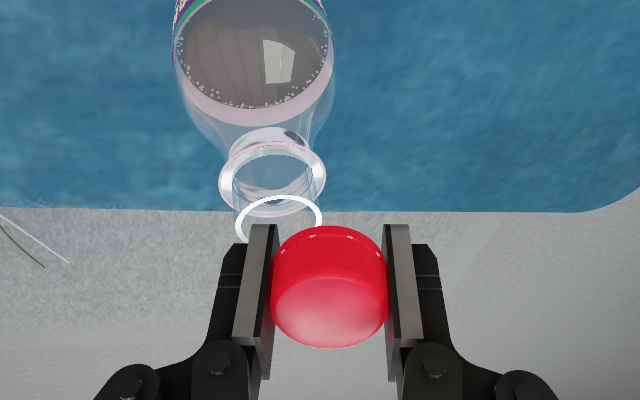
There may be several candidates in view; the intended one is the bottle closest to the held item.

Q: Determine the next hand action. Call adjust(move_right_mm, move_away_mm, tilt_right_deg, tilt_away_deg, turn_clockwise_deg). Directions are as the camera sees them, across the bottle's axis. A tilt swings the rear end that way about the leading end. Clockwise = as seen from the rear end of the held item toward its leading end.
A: adjust(-11.8, -4.7, 9, 13, 0)
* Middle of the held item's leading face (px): (329, 267)
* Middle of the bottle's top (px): (279, 224)
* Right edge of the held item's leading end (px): (385, 264)
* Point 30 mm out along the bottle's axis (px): (292, 317)
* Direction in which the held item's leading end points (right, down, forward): [0.02, -0.60, 0.80]
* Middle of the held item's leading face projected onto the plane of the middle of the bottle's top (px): (321, 227)
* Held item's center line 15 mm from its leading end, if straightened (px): (339, 315)
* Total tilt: 15.8°
